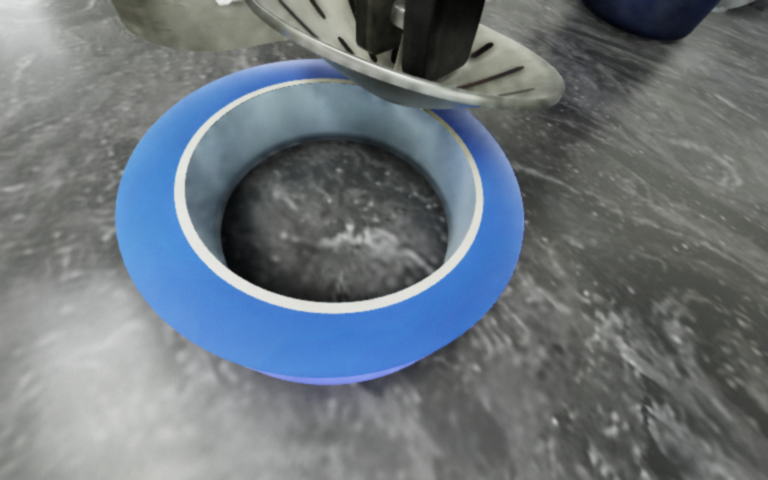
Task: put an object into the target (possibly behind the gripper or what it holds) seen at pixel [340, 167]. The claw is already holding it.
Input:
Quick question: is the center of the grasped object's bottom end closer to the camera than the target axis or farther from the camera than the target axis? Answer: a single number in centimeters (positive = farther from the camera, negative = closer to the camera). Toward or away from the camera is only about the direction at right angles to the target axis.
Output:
2.96
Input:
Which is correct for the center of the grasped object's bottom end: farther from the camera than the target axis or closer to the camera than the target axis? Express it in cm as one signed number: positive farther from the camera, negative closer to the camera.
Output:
2.96
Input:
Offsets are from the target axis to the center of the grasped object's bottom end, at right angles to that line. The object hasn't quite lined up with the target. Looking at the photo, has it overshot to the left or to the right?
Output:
It has overshot to the right.
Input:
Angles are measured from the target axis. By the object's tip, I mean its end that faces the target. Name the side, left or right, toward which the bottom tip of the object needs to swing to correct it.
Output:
right
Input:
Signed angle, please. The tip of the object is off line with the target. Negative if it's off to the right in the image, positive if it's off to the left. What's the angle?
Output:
6°
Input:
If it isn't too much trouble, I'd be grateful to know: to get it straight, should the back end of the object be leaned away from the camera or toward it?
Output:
Toward
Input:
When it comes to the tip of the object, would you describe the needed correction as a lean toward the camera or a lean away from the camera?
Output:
Away
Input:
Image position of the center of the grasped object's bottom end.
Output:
[398, 91]
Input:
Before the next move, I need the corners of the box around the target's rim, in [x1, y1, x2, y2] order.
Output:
[185, 82, 475, 302]
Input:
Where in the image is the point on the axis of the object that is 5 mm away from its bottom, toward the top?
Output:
[402, 74]
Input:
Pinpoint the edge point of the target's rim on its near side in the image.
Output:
[316, 303]
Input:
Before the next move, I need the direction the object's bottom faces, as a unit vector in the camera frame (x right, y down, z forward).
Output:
[-0.24, 0.66, 0.72]
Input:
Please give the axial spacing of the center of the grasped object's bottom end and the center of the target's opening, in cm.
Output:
0.54
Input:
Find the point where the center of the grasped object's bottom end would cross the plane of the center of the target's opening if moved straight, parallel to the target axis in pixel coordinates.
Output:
[395, 107]
